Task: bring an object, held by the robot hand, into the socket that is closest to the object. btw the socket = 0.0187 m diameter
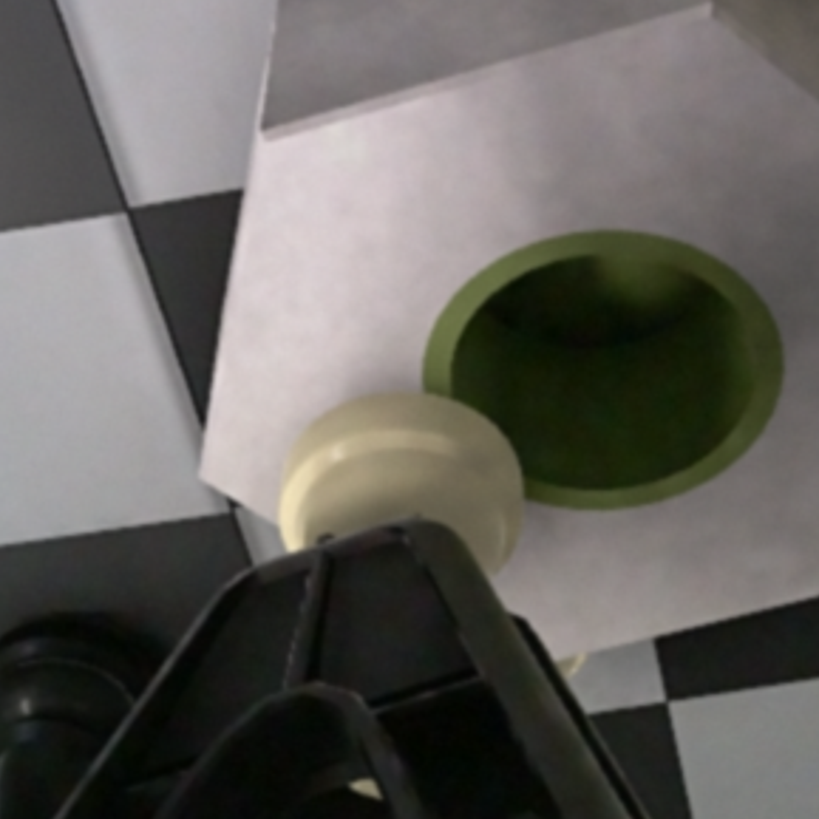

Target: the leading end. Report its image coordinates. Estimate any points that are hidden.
(402, 480)
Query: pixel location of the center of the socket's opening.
(603, 376)
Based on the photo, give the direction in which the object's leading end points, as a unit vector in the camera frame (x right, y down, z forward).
[-0.04, -0.56, 0.83]
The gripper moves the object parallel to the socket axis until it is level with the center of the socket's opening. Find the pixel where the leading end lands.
(402, 480)
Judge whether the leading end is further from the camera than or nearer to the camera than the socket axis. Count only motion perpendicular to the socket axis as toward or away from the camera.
further
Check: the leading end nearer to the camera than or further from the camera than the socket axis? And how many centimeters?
further, 0.82 cm
